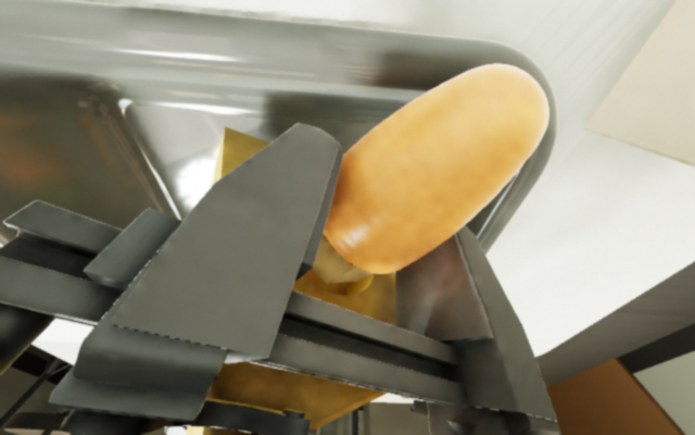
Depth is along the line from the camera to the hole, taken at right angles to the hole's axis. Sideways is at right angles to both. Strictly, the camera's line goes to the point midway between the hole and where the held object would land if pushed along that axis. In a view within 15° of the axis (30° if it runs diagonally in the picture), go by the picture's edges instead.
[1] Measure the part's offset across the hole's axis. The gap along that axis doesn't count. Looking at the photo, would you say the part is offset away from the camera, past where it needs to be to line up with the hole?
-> No

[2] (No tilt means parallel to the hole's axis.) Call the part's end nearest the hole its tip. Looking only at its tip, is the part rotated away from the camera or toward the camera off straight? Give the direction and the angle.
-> Away from the camera, 13°

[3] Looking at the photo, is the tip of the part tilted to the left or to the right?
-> To the left.
